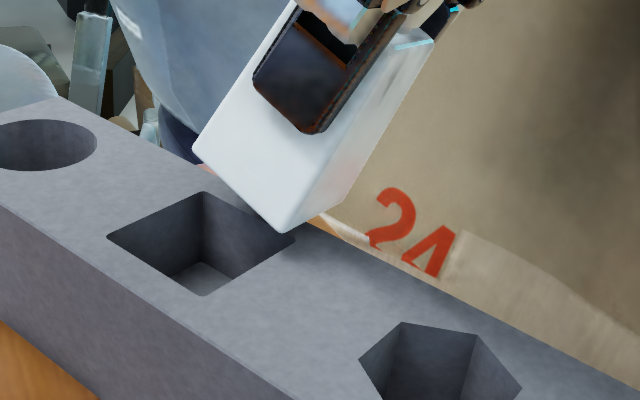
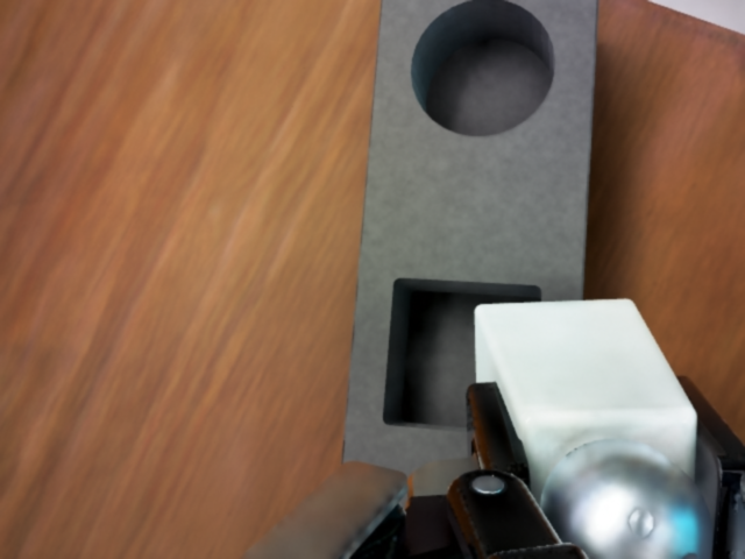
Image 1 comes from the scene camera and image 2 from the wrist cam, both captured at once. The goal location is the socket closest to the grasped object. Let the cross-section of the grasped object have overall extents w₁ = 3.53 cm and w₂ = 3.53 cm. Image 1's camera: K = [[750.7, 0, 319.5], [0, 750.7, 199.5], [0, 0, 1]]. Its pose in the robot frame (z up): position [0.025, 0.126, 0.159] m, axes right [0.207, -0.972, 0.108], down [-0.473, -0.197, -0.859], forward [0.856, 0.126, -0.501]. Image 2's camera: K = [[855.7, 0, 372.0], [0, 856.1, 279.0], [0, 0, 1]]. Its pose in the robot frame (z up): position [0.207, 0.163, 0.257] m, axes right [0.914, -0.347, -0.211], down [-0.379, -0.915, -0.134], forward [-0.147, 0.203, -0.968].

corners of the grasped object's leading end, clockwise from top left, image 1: (187, 149), (260, 127), (343, 202), (280, 237)
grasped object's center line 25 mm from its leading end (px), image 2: (573, 418)
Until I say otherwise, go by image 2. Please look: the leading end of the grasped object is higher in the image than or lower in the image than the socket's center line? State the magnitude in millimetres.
lower, 5.1 mm
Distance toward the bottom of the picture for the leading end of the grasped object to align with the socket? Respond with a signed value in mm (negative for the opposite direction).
-5.1
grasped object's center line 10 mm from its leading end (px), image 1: (285, 151)
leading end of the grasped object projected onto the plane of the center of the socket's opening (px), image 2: (553, 375)
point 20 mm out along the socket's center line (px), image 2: (451, 351)
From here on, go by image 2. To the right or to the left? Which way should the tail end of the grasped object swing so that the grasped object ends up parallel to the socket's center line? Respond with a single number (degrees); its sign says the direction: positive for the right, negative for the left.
-9
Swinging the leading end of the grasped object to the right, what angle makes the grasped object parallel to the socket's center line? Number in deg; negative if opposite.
9
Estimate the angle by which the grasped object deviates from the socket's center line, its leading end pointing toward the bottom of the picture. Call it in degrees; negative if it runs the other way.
-22
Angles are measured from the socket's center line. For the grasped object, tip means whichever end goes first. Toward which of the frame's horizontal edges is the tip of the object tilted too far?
Toward the top edge
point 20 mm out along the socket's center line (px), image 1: (205, 174)
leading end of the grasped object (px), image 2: (553, 374)
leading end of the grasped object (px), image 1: (269, 177)
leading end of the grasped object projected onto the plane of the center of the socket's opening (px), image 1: (266, 213)
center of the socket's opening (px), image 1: (202, 238)
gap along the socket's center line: 12.0 mm
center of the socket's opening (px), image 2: (461, 355)
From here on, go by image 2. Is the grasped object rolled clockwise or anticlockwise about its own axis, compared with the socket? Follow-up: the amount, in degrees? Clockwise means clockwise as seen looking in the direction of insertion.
anticlockwise, 5°
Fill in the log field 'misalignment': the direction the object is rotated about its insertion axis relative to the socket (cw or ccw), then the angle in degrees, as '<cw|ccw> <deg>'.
ccw 5
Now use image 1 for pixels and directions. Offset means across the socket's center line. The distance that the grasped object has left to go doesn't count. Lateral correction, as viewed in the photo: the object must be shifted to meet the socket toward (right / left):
Left
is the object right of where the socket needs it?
yes
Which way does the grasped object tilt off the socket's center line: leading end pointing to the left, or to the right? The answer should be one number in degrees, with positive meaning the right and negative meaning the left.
-23
